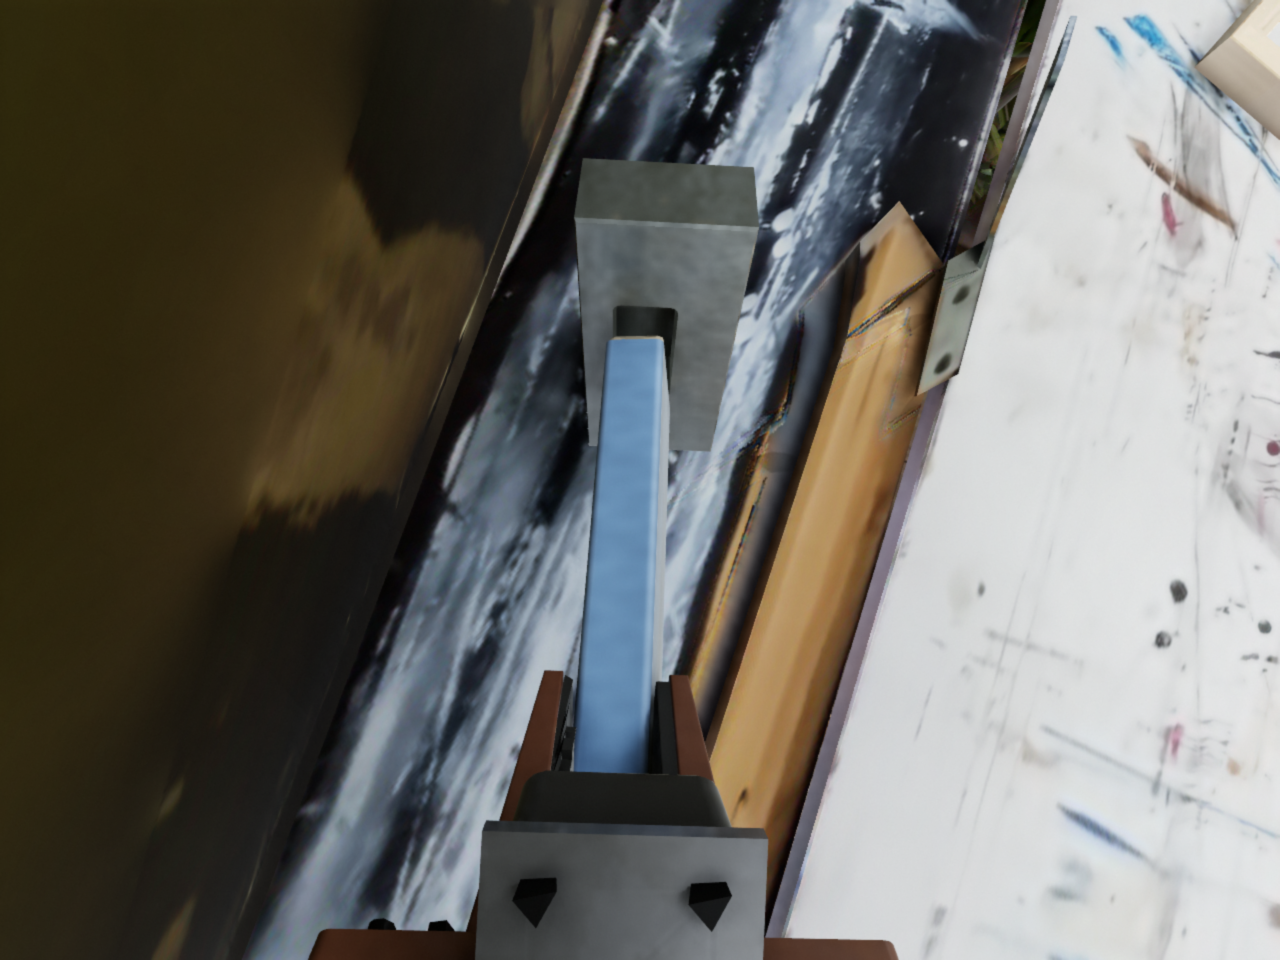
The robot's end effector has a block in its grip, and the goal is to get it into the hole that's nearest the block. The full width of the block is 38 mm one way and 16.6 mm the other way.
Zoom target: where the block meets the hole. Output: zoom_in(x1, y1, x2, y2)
zoom_in(250, 110, 1030, 890)
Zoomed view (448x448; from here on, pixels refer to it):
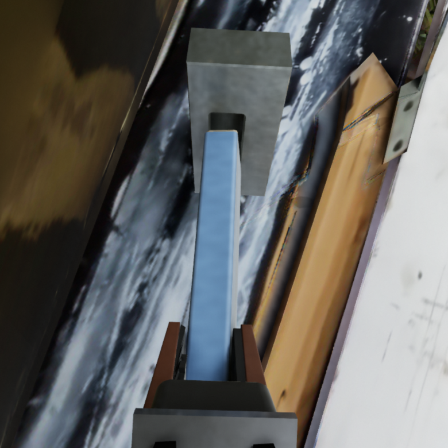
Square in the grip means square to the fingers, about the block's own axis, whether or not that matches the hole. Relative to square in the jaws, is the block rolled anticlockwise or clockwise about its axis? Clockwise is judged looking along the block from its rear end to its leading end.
Anticlockwise
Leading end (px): (224,146)
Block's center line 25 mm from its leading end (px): (222,186)
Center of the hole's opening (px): (225,140)
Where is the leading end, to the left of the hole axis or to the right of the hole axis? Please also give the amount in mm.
0.6 mm left
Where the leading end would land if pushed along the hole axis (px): (224,143)
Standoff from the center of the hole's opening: 2.5 mm
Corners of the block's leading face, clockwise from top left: (206,128), (237,127), (240,163), (213,163)
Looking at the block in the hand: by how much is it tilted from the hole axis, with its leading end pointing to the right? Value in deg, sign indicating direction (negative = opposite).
0
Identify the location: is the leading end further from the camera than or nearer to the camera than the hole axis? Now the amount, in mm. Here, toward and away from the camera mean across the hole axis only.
2.1 mm further
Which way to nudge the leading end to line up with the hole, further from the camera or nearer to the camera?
Nearer
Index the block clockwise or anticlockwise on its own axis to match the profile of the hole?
Clockwise
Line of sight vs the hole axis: 47°
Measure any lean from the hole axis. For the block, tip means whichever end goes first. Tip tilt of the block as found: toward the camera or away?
As found, the tip is tilted 5° toward the camera.
